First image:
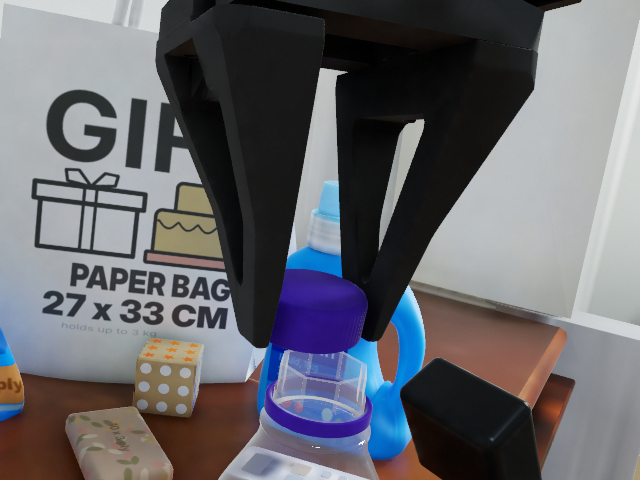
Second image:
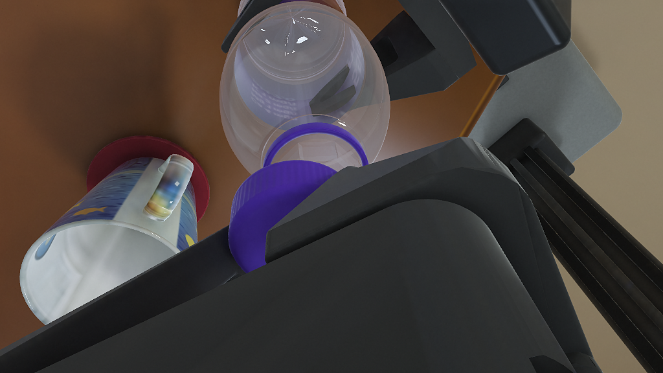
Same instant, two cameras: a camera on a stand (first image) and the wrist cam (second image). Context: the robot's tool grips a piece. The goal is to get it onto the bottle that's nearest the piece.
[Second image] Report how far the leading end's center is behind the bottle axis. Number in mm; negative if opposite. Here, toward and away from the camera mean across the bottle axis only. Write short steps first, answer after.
The second image: leading end at (295, 211), bottle at (319, 196)
The first image: leading end at (305, 327), bottle at (324, 363)
Let g be the gap along the axis, d the offset away from the second image's camera, and s the offset to the right in the second image
s ≈ -6.3 mm
In the second image it looks 2.8 mm out along the axis: 0.52 g + 0.85 d + 0.04 s = 2.8
In the first image it looks 8.6 mm out along the axis: 0.93 g - 0.37 d + 0.03 s = 8.6
Solving: g = 8.7 mm, d = -1.8 mm
So: -1.8

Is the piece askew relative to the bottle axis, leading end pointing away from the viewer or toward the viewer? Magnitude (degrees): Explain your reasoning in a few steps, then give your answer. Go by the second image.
Leading end at (295, 211)
10 mm back along its center line: (297, 240)
If it were straight, that would be at (296, 236)
The difference has a component of 4.3 px away from the viewer
At about 3.72 px/mm, that's 4.3 / 3.72 = 1.2 mm
Its back end leans asin(1.2 / 10) = 7° that way, so its leading end points toward the viewer
So: 7° toward

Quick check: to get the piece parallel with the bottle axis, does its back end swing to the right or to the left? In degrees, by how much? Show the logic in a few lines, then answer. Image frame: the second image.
Leading end at (295, 211)
10 mm back along its center line: (297, 240)
If it were straight, that would be at (296, 236)
The difference has a component of 0.5 px to the right
At about 4.57 px/mm, that's 0.5 / 4.57 = 0.1 mm
Its back end leans asin(0.1 / 10) = 1° that way, so its leading end points to the left
So: 1° left
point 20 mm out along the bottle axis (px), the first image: (335, 292)
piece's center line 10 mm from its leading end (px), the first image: (311, 292)
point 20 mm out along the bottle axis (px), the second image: (326, 243)
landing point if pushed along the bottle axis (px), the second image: (293, 193)
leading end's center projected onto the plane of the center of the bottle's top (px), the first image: (301, 358)

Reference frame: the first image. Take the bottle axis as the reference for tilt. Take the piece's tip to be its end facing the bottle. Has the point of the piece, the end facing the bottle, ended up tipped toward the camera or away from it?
Away from it

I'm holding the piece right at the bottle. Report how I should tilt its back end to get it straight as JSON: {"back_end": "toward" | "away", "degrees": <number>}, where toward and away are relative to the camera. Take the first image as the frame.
{"back_end": "away", "degrees": 7}
